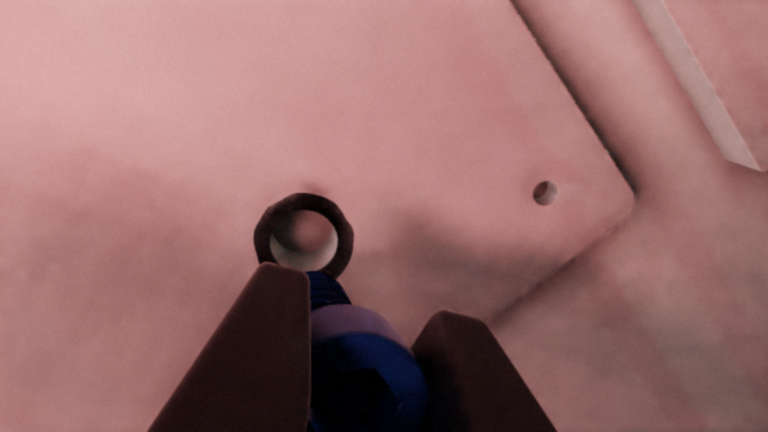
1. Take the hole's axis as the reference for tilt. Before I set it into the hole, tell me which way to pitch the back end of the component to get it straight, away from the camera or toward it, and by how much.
Away from the camera by 3°

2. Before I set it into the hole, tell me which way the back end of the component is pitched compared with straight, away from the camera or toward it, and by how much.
Toward the camera by 3°

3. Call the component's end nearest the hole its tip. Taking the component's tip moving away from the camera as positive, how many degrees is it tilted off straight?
3°

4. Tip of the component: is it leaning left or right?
Left.

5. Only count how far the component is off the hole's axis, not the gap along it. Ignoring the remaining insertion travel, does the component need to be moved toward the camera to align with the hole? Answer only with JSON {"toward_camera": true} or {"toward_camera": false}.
{"toward_camera": true}

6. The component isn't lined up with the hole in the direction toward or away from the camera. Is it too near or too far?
Too far
